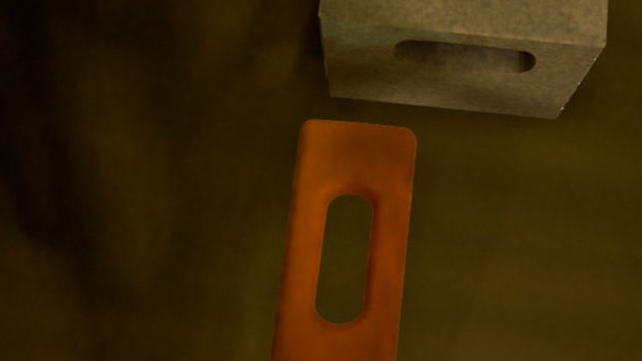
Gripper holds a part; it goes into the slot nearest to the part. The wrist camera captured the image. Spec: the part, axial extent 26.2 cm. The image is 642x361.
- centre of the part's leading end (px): (359,126)
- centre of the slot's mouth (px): (464,56)
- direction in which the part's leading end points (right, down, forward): [0.09, -0.86, 0.50]
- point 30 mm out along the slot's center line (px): (451,203)
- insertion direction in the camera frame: [0.10, -0.96, 0.24]
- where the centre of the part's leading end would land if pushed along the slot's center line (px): (368,45)

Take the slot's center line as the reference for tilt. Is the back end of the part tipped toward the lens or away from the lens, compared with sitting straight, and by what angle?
Toward the lens, 16°

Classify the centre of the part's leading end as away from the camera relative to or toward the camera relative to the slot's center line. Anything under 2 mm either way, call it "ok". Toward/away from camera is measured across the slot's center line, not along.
ok

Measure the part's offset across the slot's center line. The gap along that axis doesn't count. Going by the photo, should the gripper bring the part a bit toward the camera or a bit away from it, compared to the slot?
A bit away from the camera, 0.9 mm.
